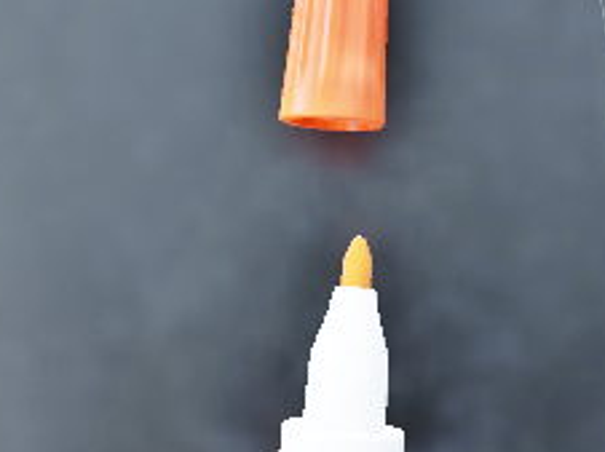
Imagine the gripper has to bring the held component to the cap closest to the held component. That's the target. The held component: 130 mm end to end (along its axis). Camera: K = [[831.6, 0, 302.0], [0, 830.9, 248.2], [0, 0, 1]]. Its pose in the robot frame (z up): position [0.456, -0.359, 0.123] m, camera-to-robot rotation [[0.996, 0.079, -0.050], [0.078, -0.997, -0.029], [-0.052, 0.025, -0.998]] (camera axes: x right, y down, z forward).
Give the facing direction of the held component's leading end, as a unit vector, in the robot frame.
[0.01, 0.99, -0.10]

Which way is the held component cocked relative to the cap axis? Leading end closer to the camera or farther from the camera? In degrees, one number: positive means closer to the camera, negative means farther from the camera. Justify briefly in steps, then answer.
If it were straight, the held component would be seen about 90° from end-on
It's seen about 85° from end-on
Its rear end leans 90 - 85 = 5° closer to the camera, so its leading end points farther from the camera
Answer: -5

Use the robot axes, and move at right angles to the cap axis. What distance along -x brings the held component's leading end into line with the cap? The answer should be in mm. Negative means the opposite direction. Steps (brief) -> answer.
Move right ≈ -5.0 mm, along [1.00, 0.00, 0.00]
Move farther from the camera ≈ 4.2 mm, along [0.00, 0.00, -1.00]
x: -5.0 × 1.0 + 4.2 × 0.0 = -5.0 mm
Answer: 5.0

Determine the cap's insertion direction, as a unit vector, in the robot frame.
[0.00, 1.00, 0.00]

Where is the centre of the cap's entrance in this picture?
[331, 124]

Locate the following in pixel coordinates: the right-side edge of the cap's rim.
[372, 127]

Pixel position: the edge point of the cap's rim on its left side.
[290, 121]

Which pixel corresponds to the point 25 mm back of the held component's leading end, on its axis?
[343, 425]

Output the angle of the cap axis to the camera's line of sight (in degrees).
83°

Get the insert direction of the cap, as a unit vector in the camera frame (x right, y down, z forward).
[0.08, -1.00, -0.03]

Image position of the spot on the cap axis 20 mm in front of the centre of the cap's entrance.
[319, 268]

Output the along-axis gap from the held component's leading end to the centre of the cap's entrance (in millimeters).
15.0 mm

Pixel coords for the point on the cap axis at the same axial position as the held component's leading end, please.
[322, 232]

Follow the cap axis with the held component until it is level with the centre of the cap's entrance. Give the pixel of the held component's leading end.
[369, 122]

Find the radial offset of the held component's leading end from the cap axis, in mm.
6.5 mm

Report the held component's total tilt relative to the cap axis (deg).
6°
